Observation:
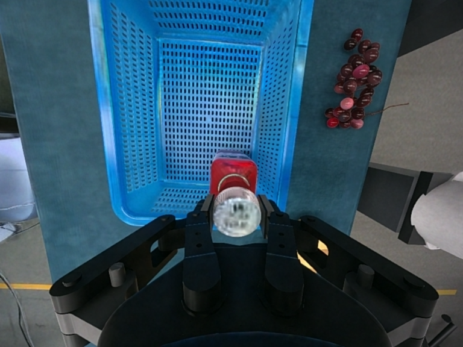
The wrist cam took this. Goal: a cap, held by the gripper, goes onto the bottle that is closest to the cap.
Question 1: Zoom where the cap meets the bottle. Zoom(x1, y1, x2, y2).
zoom(200, 150, 300, 250)
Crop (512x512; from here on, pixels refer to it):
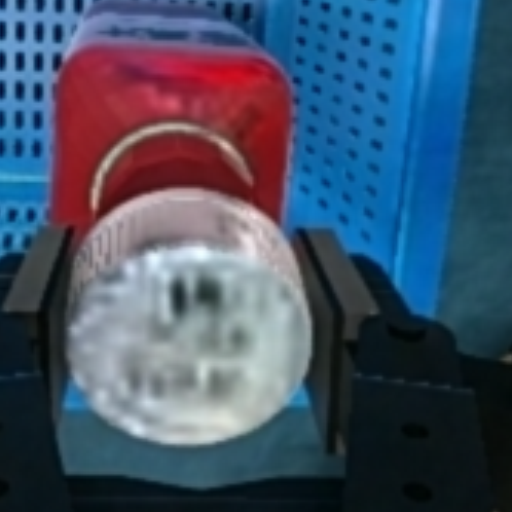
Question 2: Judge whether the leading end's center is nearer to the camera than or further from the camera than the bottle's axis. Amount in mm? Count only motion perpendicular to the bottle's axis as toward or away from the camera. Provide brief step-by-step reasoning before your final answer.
Leading end at (184, 291), bottle at (179, 234)
Gap along the axis ≈ 18.4 mm
Pushed straight on, it lands at (178, 251)
Its miss has a component of 16.6 px further from the camera
Scale that way ≈ 4.82 px/mm
Offset = 16.6 / 4.82 = 3.4 mm
So: further, 3.4 mm
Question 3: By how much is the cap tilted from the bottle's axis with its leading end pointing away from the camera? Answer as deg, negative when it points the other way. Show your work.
If it were straight, the cap would be seen about 25° from end-on
It's seen about 34° from end-on
Its tail end leans 34 - 25 = 9° further from the camera, so its leading end points nearer to the camera
So: -9
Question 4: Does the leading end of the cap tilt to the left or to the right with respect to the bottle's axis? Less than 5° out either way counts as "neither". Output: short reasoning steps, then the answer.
Leading end at (184, 291)
10 mm back along its center line: (186, 326)
If it were straight, that would be at (189, 317)
The difference has a component of 3.8 px to the left
At about 6.14 px/mm, that's 3.8 / 6.14 = 0.6 mm
Its tail end leans asin(0.6 / 10) = 3° that way, so its leading end points to the right
So: neither
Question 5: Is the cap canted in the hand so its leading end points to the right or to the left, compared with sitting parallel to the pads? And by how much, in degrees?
left, 1°
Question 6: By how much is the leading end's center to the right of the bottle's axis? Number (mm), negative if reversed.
-0.6
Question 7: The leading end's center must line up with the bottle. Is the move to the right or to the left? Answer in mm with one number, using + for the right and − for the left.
0.6
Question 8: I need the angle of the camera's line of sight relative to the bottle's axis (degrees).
21°
